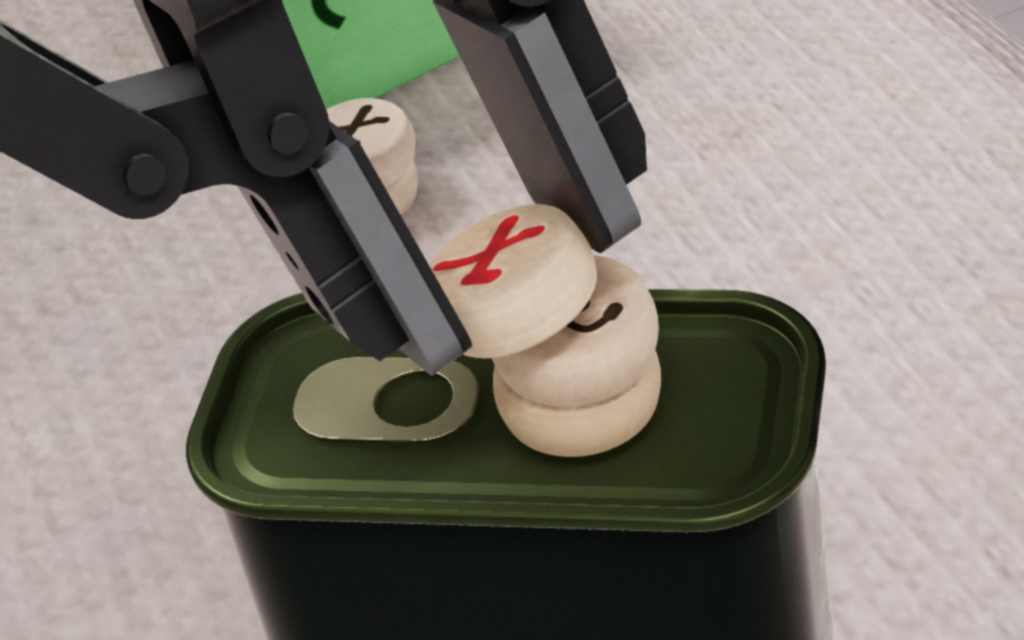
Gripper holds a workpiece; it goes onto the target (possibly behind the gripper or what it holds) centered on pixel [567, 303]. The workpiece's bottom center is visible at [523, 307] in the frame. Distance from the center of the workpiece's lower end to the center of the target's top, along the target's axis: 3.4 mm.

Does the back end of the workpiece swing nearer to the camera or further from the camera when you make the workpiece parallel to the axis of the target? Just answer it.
nearer
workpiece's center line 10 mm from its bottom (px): [494, 253]
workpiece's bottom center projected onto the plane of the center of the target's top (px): [527, 325]
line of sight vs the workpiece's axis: 60 deg
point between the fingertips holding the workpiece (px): [490, 241]
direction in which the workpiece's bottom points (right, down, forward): [0.42, 0.76, 0.50]
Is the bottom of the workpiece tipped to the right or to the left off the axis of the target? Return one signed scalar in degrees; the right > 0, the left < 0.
+15
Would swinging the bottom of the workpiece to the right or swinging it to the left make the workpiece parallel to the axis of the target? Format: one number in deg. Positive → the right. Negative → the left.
-15
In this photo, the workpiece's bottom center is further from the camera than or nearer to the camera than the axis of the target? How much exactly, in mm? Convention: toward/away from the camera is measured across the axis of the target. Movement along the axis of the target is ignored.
nearer, 2.9 mm
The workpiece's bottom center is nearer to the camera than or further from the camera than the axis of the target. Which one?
nearer
